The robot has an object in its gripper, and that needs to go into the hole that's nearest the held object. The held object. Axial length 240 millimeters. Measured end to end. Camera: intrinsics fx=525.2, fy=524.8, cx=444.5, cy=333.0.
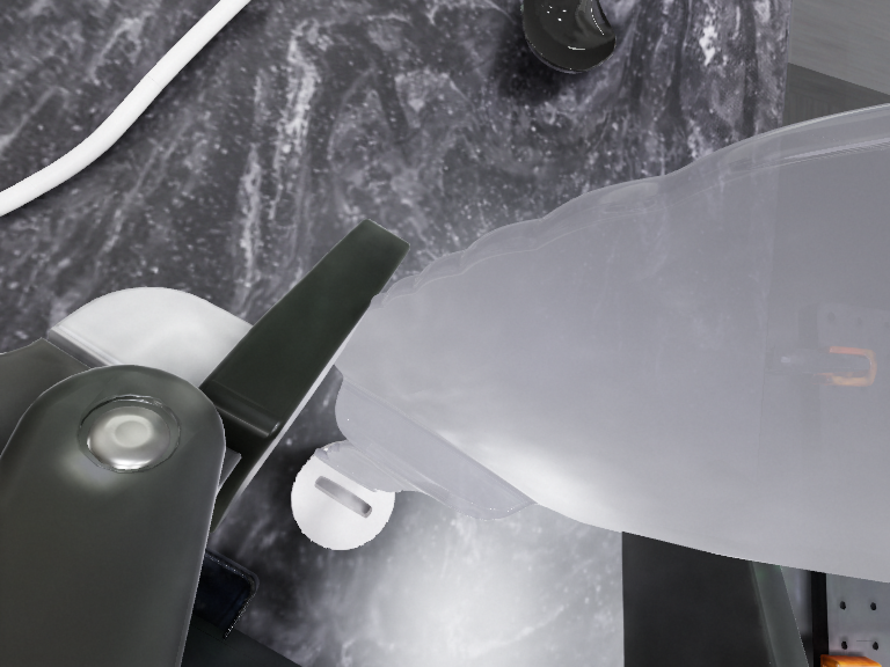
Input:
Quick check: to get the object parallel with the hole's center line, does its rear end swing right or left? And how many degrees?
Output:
9.3° left

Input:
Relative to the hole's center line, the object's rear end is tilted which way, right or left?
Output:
Right

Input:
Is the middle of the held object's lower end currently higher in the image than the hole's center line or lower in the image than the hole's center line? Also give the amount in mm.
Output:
11 mm higher

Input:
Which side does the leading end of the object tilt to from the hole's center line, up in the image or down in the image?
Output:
Down

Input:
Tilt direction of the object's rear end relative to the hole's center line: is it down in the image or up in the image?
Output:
Up

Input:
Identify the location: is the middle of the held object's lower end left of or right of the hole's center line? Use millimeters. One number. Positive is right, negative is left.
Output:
-1

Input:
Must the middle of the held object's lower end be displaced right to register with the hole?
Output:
Yes
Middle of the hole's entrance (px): (343, 496)
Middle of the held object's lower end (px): (340, 469)
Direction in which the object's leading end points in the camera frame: [-0.34, 0.26, 0.91]
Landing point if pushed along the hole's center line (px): (340, 469)
